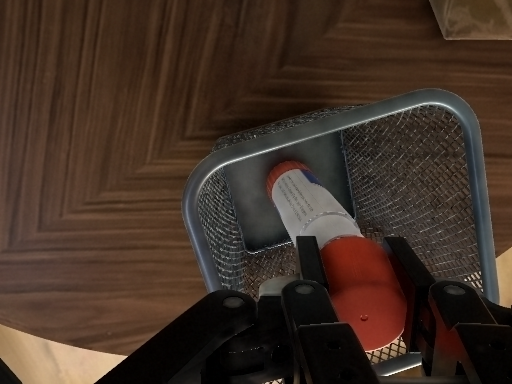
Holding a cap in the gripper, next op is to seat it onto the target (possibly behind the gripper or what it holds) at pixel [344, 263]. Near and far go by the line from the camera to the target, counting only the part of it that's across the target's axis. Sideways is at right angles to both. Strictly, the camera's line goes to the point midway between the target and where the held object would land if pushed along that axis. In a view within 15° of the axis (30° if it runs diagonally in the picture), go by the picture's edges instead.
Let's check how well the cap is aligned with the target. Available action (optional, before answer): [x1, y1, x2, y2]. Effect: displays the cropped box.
[280, 180, 430, 330]
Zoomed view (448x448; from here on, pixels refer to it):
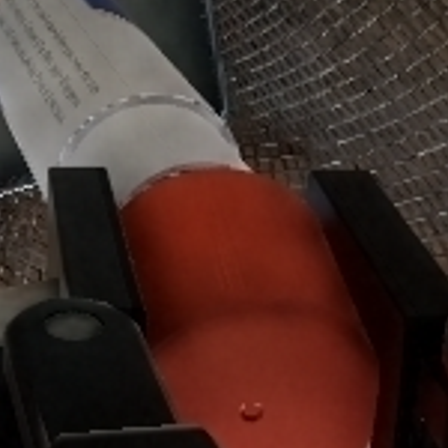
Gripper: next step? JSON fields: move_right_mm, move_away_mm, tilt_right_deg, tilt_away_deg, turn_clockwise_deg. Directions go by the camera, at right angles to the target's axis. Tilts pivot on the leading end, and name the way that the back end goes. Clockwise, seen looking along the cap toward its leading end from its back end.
{"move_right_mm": -0.5, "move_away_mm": 1.5, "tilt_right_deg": 11, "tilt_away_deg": 1, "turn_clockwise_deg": 0}
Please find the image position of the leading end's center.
(210, 269)
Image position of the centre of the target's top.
(192, 250)
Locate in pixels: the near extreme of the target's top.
(143, 180)
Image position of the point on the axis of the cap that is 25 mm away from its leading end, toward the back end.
(250, 407)
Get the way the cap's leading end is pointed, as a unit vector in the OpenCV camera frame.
[0.02, -0.39, 0.92]
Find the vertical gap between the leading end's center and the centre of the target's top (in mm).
7.8 mm
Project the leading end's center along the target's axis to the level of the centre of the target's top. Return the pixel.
(189, 239)
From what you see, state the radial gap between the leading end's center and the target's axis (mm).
1.6 mm
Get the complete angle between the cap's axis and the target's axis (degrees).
11 degrees
